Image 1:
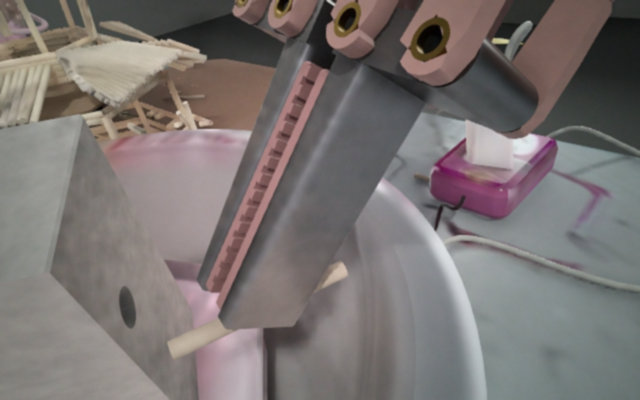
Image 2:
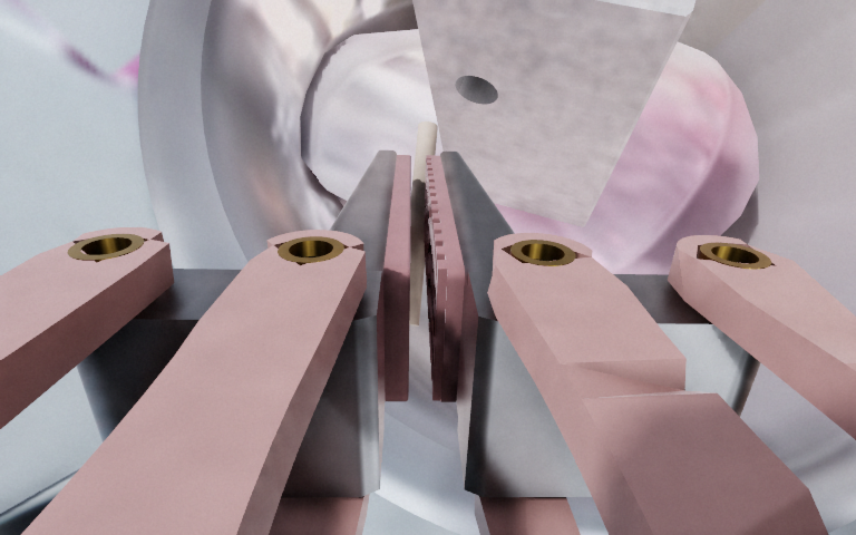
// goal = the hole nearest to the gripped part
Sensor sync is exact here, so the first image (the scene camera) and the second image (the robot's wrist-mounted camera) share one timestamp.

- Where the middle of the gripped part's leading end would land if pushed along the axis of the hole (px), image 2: [438, 99]
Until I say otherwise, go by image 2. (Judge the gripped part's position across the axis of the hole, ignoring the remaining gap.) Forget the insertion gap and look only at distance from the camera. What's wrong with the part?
Too far from the camera.
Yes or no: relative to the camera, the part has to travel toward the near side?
Yes
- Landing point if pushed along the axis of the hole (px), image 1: [138, 360]
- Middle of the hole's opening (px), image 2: [476, 90]
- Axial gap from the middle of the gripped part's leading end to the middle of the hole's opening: 7.5 mm
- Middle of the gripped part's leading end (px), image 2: [427, 126]
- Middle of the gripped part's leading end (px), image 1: [170, 351]
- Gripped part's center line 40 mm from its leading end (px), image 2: [411, 289]
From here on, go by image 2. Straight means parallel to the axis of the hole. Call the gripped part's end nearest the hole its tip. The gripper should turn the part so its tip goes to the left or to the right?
So the tip goes to the right.
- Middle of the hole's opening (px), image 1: [127, 307]
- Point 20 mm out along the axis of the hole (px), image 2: [447, 168]
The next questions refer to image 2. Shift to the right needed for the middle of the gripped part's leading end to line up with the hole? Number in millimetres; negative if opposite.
7.6
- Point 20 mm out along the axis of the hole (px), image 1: [212, 285]
